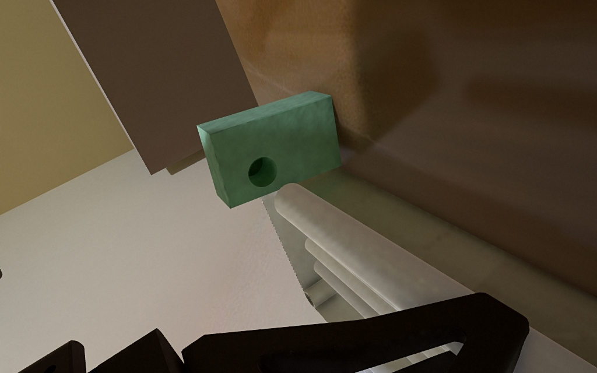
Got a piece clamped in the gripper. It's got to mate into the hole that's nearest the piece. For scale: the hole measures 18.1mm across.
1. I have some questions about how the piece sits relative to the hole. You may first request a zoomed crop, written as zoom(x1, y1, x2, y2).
zoom(170, 140, 360, 330)
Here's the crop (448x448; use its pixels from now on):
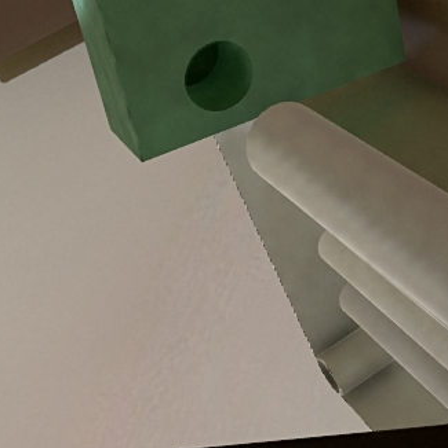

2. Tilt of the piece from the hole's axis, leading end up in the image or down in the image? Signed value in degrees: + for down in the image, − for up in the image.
0

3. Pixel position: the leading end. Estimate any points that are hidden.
x=283, y=141

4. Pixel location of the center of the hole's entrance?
x=219, y=76

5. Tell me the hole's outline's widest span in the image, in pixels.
74

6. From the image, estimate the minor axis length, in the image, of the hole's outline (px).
65

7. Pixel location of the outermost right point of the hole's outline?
x=253, y=71

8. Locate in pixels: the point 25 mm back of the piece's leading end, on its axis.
x=343, y=183

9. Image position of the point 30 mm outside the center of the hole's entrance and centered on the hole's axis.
x=271, y=112

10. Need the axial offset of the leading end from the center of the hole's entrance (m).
0.0474

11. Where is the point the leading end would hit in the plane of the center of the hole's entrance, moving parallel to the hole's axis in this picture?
x=198, y=79

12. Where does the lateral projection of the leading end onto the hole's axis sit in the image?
x=307, y=137

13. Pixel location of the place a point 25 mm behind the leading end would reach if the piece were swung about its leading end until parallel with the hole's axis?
x=342, y=184
